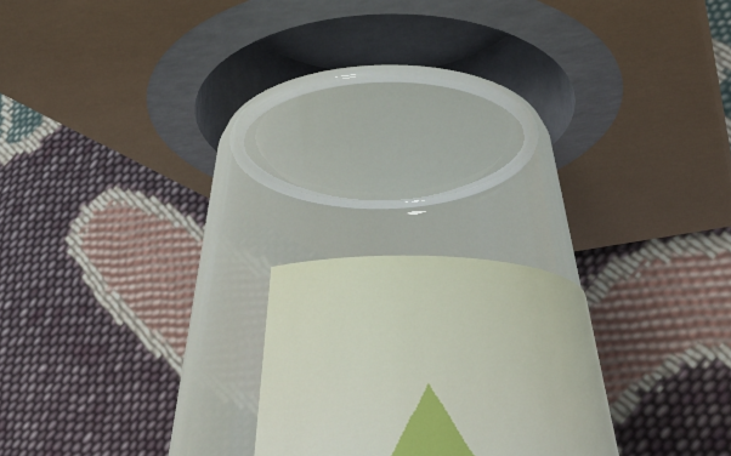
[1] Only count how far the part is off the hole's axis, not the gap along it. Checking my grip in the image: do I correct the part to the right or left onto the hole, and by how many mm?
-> Right, 1 mm
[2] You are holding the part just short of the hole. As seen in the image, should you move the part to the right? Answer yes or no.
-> Yes
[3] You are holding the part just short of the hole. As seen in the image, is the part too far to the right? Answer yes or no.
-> No
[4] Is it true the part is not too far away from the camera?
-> No
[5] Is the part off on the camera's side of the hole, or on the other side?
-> the other side
